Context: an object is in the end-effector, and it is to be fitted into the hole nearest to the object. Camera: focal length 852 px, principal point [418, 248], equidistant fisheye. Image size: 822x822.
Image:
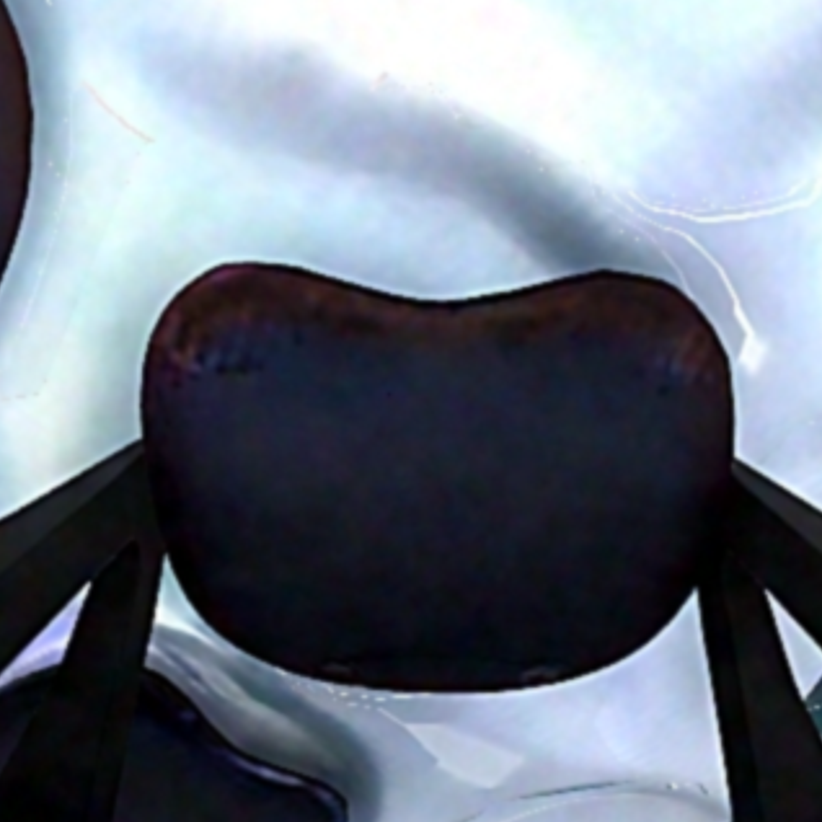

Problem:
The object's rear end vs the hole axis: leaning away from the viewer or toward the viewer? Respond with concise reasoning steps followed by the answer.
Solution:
Leading end at [430, 504]
10 mm back along its center line: [427, 558]
If it were straight, that would be at [437, 548]
The difference has a component of 9.5 px away from the viewer
At about 6.37 px/mm, that's 9.5 / 6.37 = 1.5 mm
Its rear end leans asin(1.5 / 10) = 9° that way, so its leading end points toward the viewer
Final answer: away
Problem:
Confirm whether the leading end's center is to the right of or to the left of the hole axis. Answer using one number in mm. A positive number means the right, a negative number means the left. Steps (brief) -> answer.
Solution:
Leading end at [430, 504], hole at [389, 463]
Gap along the axis ≈ 11.6 mm
Pushed straight in, it lands at [423, 461]
Its miss has a component of 33.6 px to the right
Scale that way ≈ 6.92 px/mm
Offset = 33.6 / 6.92 = 4.9 mm
Final answer: 4.9
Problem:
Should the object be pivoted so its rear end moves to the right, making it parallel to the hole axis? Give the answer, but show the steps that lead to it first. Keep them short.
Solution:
Leading end at [430, 504]
10 mm back along its center line: [427, 558]
If it were straight, that would be at [437, 548]
The difference has a component of 11.3 px to the left
At about 8.13 px/mm, that's 11.3 / 8.13 = 1.4 mm
Its rear end leans asin(1.4 / 10) = 8° that way, so its leading end points to the right
Final answer: yes
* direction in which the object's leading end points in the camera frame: [0.05, -0.43, 0.90]
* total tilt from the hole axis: 12 degrees
